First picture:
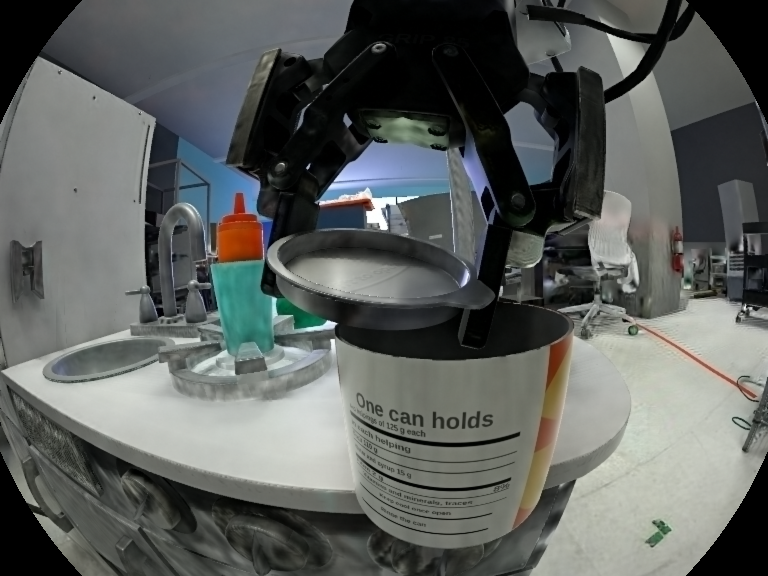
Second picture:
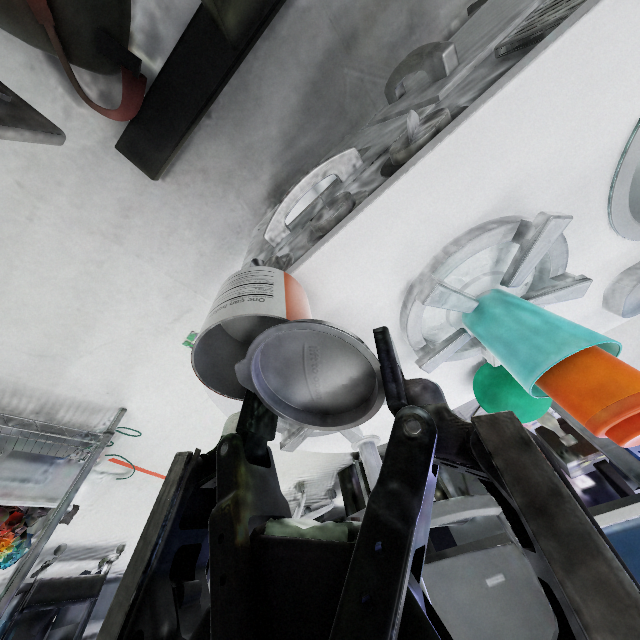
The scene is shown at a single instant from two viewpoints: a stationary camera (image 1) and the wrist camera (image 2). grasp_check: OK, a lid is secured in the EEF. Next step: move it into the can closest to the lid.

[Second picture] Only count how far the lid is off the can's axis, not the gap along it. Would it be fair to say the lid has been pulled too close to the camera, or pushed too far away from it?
pulled

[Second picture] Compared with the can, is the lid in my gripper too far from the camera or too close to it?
It's too close to the camera.

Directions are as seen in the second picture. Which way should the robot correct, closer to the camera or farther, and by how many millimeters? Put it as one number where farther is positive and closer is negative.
+3 mm

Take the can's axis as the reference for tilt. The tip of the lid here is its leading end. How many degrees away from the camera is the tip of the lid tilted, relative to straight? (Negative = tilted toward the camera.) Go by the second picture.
6.3°

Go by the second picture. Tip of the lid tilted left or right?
Right

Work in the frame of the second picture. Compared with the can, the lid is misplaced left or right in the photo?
Right

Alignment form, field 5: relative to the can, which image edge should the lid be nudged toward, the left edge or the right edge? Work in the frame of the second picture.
Left edge

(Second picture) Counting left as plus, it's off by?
-28 mm
